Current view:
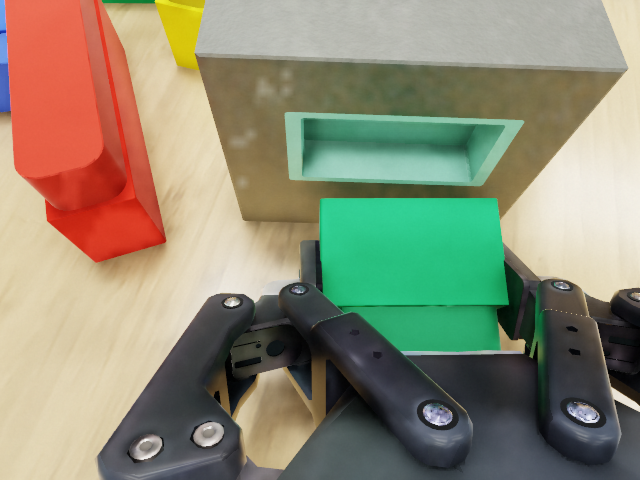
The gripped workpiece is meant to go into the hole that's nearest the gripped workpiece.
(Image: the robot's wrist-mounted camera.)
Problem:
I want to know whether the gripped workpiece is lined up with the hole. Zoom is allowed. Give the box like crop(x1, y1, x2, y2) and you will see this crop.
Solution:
crop(260, 120, 600, 460)
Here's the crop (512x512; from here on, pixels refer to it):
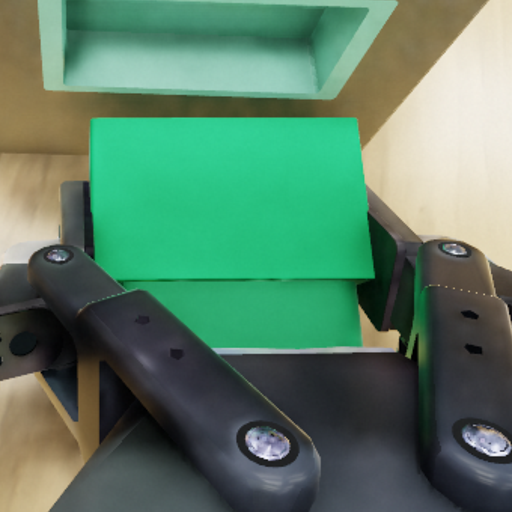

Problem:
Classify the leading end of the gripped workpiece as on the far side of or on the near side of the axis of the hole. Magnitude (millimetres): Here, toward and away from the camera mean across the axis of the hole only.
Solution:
far side, 26.0 mm
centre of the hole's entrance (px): (202, 50)

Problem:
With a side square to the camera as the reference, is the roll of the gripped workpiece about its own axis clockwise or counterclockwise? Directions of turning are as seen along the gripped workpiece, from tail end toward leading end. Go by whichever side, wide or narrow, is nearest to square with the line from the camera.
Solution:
clockwise
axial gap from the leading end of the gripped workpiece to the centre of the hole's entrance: 9.1 mm
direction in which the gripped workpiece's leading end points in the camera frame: [-0.01, -0.96, 0.28]
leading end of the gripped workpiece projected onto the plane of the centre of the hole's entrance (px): (209, 109)

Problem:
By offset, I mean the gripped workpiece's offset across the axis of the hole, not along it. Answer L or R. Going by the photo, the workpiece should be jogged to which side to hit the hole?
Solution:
L
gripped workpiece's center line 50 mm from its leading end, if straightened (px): (224, 334)
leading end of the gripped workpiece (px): (211, 139)

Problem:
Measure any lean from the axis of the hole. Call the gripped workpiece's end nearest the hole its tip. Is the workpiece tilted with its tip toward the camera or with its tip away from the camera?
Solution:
It's tilted 10° with its tip toward the camera.

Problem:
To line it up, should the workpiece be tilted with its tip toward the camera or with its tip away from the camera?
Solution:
Tilt it 10° with its tip away from the camera.

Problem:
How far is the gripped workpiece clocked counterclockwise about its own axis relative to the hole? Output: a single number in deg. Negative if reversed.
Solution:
1
